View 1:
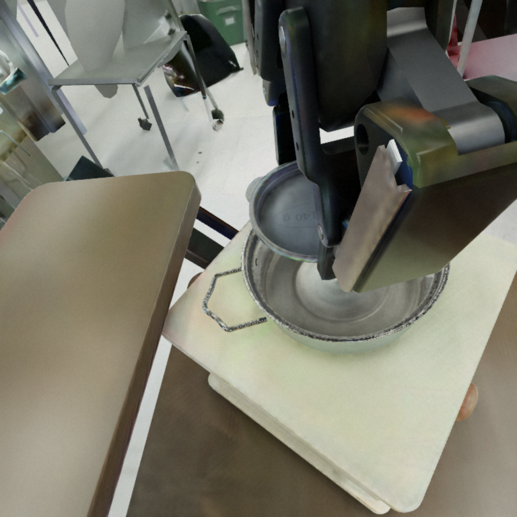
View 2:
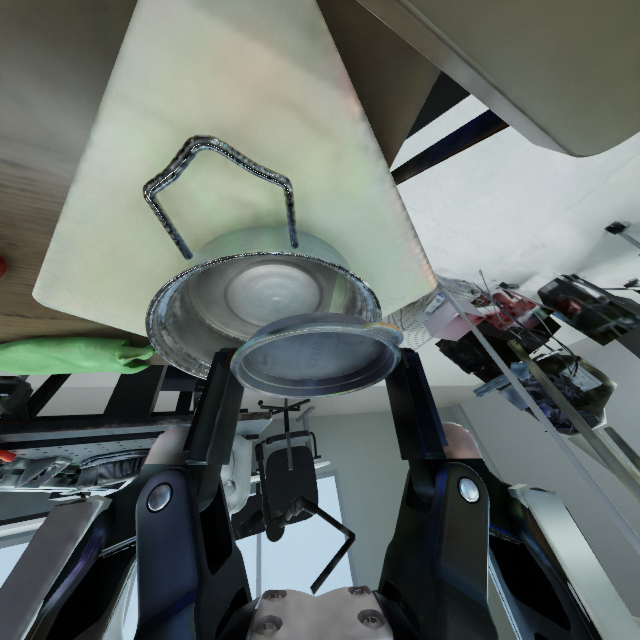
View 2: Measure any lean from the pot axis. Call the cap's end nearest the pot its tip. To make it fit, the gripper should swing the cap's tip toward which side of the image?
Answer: Left
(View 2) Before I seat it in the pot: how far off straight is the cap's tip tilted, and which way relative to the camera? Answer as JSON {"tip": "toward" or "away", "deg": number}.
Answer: {"tip": "toward", "deg": 1.6}
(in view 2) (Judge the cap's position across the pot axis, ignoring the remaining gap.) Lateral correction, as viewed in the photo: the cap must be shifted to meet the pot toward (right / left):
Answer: Left
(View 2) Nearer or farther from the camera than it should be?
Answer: nearer
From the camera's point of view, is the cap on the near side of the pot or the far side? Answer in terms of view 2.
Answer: The near side.
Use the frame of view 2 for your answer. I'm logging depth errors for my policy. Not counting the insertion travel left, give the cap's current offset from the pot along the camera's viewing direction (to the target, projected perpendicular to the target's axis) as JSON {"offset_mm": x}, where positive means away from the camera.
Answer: {"offset_mm": -5}
